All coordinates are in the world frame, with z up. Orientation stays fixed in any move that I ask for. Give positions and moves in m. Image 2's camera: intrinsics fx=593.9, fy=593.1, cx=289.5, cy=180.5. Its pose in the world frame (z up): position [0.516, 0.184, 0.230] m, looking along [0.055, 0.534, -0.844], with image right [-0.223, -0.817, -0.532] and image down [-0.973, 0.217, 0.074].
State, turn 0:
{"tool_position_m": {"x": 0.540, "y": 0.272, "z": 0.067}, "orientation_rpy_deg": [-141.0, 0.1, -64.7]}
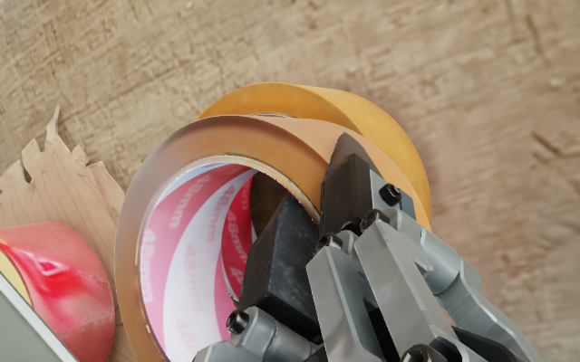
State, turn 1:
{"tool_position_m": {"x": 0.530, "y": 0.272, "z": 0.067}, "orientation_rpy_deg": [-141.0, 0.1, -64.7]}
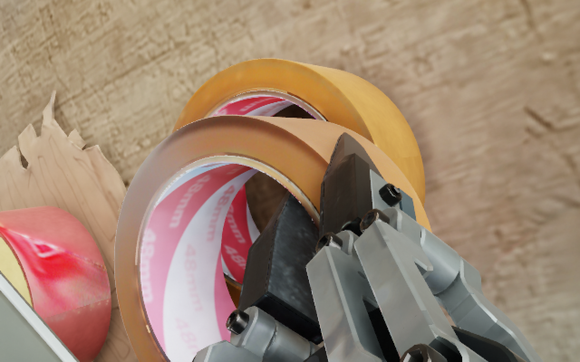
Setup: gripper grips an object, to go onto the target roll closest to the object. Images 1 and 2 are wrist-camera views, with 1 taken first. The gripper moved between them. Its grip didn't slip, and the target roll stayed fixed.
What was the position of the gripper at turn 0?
{"x": 0.540, "y": 0.272, "z": 0.067}

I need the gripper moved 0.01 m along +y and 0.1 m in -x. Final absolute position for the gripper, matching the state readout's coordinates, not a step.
{"x": 0.430, "y": 0.282, "z": 0.067}

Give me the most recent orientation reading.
[-141.0, 0.1, -64.7]

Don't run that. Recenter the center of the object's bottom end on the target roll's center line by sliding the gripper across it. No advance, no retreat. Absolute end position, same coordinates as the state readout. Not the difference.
{"x": 0.558, "y": 0.286, "z": 0.067}
